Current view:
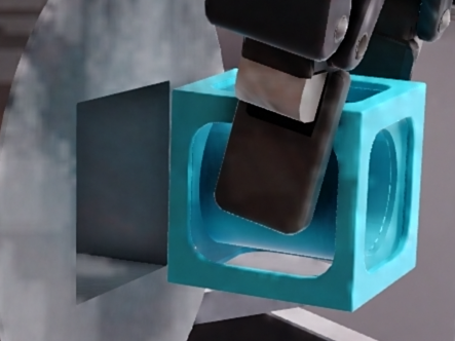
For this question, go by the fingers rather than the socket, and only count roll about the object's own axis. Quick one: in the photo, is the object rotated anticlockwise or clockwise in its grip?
It's rotated anticlockwise in its grip.
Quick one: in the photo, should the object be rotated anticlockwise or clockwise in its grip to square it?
It should be rotated clockwise in its grip.
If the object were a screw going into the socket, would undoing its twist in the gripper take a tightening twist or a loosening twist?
It would take a tightening twist of 2.3 degrees.
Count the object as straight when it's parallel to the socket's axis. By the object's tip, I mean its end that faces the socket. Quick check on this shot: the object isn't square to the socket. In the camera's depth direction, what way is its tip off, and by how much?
Toward the camera, 1.6°
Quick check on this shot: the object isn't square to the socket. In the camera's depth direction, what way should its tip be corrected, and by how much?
Away from the camera, 1.6°
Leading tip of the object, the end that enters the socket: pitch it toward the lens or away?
Away
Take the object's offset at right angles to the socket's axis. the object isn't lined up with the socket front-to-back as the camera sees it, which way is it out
back, away from the camera
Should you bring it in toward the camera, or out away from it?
In toward the camera
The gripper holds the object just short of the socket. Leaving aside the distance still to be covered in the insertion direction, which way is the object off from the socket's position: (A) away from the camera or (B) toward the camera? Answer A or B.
A
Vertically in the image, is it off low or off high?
High
